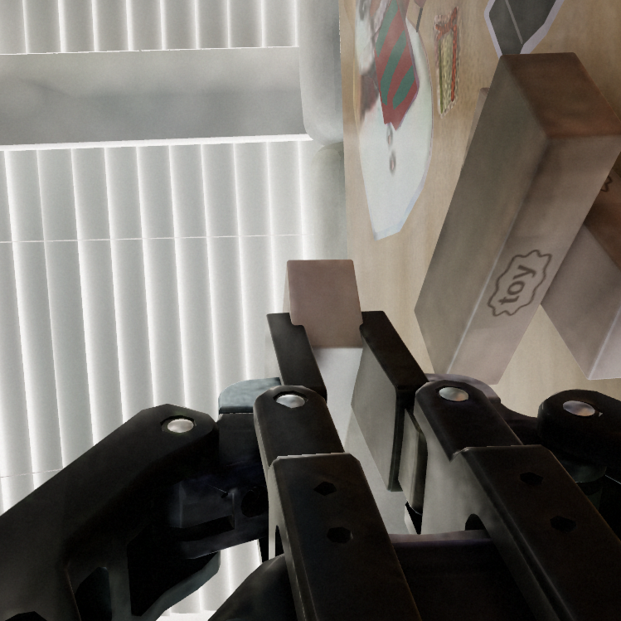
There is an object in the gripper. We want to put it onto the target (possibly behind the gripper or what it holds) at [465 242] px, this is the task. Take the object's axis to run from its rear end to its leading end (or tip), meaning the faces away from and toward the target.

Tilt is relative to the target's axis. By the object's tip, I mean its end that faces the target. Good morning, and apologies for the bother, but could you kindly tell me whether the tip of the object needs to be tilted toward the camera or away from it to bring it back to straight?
Away
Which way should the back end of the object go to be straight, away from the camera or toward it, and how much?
Toward the camera, 5 degrees.
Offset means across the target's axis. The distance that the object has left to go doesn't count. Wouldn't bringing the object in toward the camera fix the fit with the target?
Yes
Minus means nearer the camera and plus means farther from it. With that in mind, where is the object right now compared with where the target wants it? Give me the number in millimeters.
+31.1 mm
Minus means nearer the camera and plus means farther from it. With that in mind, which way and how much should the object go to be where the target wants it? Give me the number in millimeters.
-31.1 mm
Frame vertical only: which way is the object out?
Toward the bottom
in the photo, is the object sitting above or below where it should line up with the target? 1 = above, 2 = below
2
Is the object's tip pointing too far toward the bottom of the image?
Yes
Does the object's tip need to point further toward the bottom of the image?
No
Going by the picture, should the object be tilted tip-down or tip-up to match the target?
tip-up
